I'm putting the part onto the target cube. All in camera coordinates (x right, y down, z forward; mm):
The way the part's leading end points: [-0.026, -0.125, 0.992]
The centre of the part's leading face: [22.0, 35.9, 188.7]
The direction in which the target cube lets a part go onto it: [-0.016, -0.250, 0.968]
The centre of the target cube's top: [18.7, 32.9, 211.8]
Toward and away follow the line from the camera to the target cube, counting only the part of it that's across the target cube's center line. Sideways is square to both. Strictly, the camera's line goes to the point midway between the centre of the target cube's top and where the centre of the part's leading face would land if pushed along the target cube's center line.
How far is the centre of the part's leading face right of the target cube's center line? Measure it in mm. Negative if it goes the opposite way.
3.6
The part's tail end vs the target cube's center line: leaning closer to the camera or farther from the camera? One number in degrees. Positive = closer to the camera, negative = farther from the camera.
6.8
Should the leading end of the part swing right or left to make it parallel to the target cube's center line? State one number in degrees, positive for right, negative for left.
2.5
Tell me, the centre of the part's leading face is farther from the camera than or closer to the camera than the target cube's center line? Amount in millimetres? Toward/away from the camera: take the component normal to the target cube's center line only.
Closer, 2.0 mm
